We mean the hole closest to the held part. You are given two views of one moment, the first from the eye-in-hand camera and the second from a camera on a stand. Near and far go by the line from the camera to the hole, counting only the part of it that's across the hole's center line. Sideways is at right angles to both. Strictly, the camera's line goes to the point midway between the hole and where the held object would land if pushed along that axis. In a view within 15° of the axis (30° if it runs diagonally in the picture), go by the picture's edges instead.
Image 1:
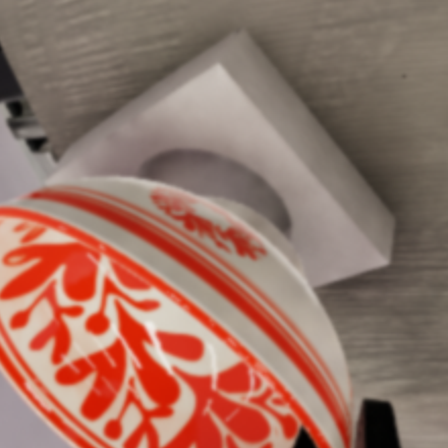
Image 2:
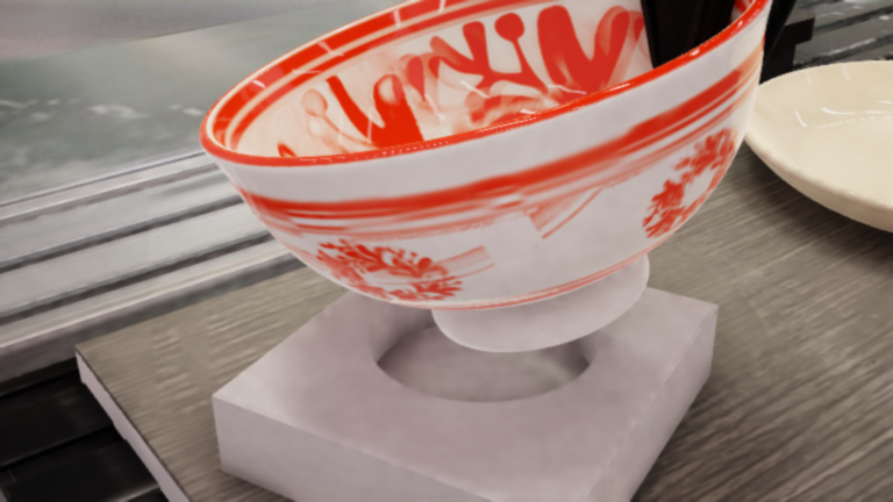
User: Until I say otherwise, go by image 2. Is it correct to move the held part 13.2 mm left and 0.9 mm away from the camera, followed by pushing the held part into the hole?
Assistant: No. Tilt the held part's rear end 14.5° right, pivoting on its leading end. Then make that move, and push it straight in.
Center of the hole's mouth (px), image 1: [209, 215]
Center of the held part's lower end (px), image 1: [235, 262]
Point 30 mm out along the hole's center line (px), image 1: [177, 290]
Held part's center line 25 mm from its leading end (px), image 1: [192, 316]
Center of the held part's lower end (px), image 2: [541, 295]
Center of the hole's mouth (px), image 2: [482, 334]
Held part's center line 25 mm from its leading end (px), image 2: [515, 195]
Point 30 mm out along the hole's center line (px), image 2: [483, 217]
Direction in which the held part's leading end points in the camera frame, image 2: [0.26, 0.87, 0.41]
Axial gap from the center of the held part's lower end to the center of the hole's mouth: 11.3 mm
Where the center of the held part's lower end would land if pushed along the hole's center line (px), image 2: [540, 337]
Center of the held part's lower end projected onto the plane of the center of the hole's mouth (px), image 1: [245, 235]
